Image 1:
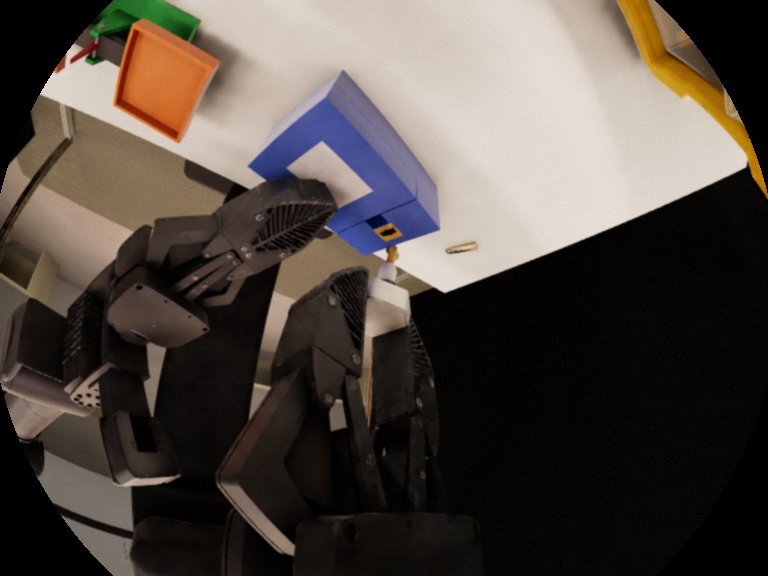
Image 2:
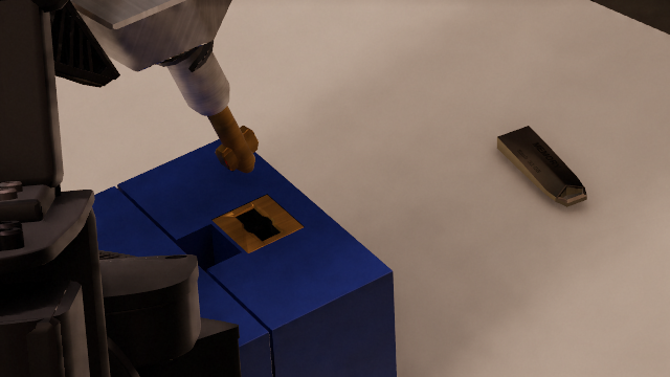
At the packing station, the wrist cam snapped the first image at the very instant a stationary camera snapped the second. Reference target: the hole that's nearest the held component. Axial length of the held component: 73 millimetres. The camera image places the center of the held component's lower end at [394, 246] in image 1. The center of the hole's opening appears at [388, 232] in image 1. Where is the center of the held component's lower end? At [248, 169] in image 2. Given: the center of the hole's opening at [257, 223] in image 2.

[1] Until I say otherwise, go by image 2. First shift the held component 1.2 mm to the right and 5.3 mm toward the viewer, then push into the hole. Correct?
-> Not yet. Swing the held component's back end 18° to the right and 5° away from the viewer, pivoting on its leading end. Then make that move, and push it straight in.
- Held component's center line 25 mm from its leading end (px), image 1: [389, 267]
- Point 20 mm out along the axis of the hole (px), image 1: [386, 253]
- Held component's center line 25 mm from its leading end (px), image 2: [213, 104]
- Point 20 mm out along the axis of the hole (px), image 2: [253, 163]
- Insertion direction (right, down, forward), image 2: [0.04, 0.79, 0.62]
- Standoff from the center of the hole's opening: 14.1 mm
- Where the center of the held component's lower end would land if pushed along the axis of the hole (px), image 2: [252, 211]
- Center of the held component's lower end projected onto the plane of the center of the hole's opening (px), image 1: [394, 232]
